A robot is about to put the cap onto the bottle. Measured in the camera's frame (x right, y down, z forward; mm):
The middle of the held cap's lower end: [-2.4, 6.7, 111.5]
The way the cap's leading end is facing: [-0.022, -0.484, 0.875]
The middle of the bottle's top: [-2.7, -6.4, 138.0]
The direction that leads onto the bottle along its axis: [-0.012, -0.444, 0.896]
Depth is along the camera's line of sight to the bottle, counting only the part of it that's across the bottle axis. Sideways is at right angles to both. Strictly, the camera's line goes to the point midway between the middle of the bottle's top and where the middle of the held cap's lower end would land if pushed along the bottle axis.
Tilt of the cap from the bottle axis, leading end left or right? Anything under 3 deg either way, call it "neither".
neither

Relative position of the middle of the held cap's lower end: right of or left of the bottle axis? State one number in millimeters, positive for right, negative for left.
0

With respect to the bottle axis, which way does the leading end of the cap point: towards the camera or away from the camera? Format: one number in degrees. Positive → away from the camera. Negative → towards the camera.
-3
